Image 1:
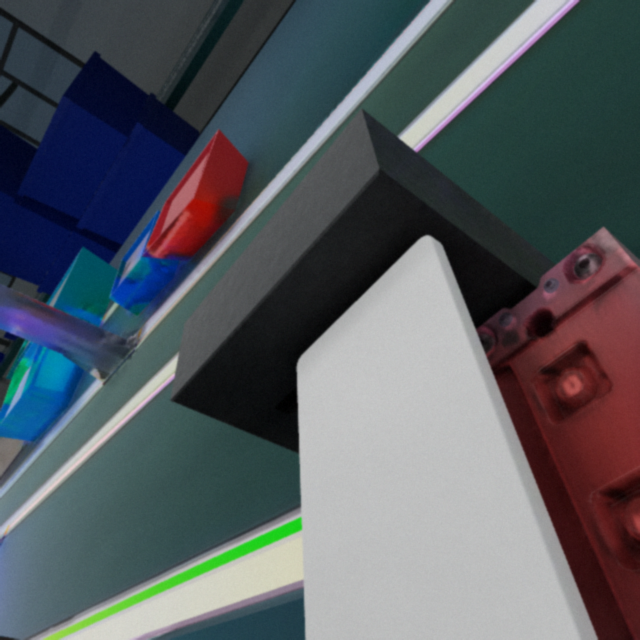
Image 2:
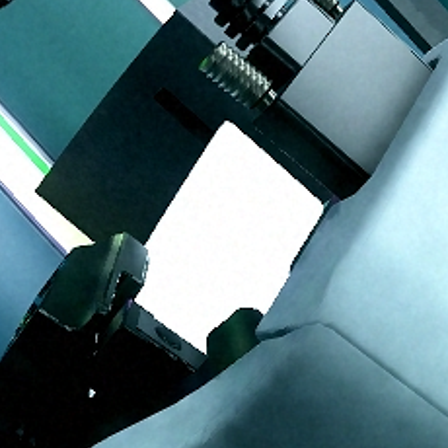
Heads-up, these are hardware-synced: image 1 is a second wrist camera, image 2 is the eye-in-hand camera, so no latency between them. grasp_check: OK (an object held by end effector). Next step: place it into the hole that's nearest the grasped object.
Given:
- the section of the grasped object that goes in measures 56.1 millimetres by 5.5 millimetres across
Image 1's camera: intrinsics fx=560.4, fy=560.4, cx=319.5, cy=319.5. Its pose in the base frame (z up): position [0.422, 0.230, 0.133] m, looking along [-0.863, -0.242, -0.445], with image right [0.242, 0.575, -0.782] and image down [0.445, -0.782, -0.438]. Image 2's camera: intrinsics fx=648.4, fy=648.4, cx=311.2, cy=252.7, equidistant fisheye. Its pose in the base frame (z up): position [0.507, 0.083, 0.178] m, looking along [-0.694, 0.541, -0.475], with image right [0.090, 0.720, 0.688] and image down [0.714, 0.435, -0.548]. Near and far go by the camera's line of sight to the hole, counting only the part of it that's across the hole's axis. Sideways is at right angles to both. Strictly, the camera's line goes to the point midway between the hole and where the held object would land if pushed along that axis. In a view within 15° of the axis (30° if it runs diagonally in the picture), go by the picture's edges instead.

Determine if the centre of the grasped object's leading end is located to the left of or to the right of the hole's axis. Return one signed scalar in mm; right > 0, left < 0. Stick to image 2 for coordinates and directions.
+31.4
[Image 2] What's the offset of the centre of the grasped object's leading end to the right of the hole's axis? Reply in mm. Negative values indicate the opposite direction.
+31.4
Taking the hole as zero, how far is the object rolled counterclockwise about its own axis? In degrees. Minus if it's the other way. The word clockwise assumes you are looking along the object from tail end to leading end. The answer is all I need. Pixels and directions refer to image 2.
+1
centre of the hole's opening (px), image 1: (336, 364)
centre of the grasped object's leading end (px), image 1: (362, 304)
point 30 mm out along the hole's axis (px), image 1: (344, 440)
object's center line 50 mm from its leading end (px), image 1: (389, 456)
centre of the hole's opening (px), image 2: (206, 136)
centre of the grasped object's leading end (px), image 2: (272, 166)
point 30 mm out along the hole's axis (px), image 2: (186, 166)
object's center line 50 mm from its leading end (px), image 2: (248, 226)
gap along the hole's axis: 7.9 mm
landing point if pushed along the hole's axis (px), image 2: (276, 158)
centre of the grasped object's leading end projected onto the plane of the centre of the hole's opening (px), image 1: (359, 286)
